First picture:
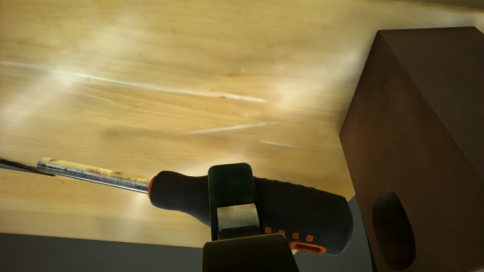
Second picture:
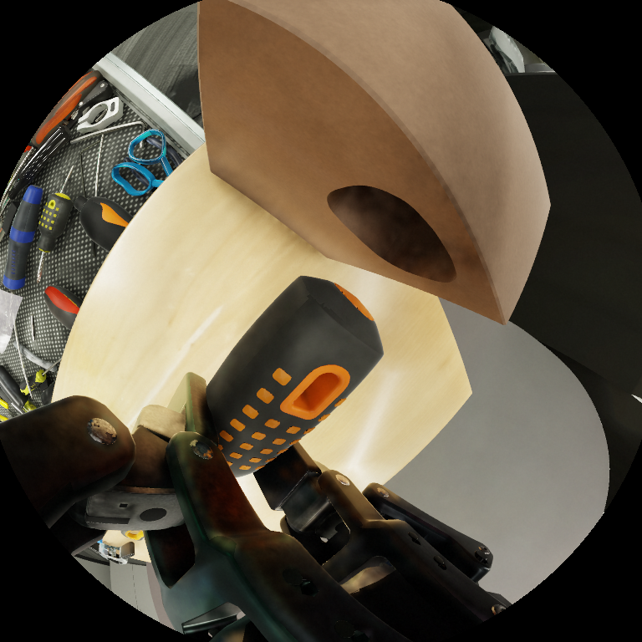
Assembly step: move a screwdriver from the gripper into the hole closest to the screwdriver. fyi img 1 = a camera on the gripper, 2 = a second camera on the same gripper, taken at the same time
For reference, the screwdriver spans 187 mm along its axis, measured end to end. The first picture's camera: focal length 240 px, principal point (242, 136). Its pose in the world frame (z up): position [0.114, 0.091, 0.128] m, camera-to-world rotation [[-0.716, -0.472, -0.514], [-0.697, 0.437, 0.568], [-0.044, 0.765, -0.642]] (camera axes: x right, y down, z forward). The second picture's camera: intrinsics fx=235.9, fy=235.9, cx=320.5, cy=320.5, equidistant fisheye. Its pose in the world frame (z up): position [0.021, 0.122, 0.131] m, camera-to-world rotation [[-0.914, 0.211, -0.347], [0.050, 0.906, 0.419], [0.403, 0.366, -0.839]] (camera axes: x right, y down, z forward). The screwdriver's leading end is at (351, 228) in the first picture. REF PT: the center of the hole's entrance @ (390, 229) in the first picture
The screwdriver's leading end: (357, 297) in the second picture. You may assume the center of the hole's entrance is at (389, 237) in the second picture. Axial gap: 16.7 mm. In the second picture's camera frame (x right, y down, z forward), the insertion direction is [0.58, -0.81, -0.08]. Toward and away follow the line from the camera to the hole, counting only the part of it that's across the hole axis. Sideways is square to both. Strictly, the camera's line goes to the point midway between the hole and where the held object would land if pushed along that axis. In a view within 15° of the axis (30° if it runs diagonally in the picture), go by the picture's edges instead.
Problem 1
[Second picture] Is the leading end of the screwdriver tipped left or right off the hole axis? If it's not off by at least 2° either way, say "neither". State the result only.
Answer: right

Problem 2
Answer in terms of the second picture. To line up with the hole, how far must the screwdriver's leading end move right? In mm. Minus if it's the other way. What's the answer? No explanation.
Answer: -2.1

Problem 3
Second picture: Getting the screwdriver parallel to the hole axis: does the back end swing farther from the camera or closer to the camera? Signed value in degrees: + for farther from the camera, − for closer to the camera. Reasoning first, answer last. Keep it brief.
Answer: Leading end at (357, 297)
50 mm back along its center line: (247, 414)
If it were straight, that would be at (254, 438)
The difference has a component of 12.3 px farther from the camera
At about 1.78 px/mm, that's 12.3 / 1.78 = 6.9 mm
Its back end leans asin(6.9 / 50) = 8° that way, so its leading end points closer to the camera
Final answer: -8

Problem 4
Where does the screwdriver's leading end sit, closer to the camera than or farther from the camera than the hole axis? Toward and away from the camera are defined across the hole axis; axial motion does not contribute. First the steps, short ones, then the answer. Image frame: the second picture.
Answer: The second picture: leading end at (357, 297), hole at (389, 237)
The first picture: leading end at (351, 228), hole at (390, 229)
Let g be the gap along the axis, d the offset away from the second picture's camera, and s the offset to the right in the second picture
s ≈ 2.1 mm
In the second picture it looks 16.8 mm out along the axis: 0.93 g + 0.37 d - 0.01 s = 16.8
In the first picture it looks -0.4 mm across the axis (down is positive): -0.57 d + 0.82 s = -0.4
Solving: g = 16.6 mm, d = 3.7 mm
Final answer: farther
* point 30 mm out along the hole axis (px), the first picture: (326, 228)
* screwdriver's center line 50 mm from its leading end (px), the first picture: (253, 207)
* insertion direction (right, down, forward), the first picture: [1.00, -0.01, -0.08]
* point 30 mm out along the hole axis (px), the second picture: (318, 337)
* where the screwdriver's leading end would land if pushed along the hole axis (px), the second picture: (393, 246)
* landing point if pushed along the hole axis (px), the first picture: (386, 228)

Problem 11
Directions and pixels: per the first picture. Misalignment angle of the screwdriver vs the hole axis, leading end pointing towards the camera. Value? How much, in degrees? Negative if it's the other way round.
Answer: 2

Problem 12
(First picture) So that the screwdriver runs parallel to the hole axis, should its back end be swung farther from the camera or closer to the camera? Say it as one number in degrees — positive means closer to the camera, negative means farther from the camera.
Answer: 2
